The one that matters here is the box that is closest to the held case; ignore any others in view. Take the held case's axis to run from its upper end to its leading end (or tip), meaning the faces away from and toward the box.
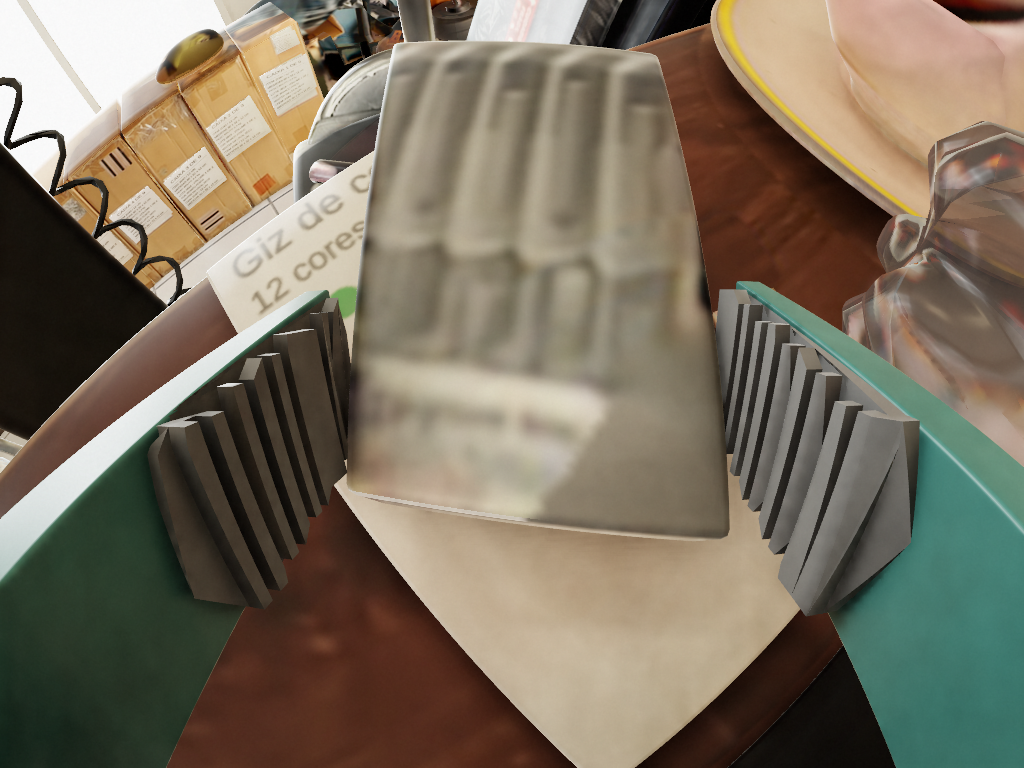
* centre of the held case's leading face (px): [533, 273]
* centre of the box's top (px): [477, 381]
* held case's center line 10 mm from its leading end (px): [532, 250]
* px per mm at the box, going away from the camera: 4.1
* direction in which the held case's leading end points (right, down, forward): [0.07, 0.20, 0.98]
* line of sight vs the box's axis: 24°
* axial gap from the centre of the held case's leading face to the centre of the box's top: 23.5 mm
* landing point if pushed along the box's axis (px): [536, 331]
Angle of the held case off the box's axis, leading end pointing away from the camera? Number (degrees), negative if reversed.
11
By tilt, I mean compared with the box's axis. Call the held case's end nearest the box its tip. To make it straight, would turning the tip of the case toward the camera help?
Yes
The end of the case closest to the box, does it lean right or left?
It leans right.
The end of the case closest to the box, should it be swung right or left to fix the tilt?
It should be swung left.
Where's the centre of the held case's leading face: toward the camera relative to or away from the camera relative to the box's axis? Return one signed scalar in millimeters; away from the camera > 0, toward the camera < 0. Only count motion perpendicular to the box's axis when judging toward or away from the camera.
10.0
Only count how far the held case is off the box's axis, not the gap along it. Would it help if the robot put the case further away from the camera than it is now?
No
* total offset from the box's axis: 18.1 mm
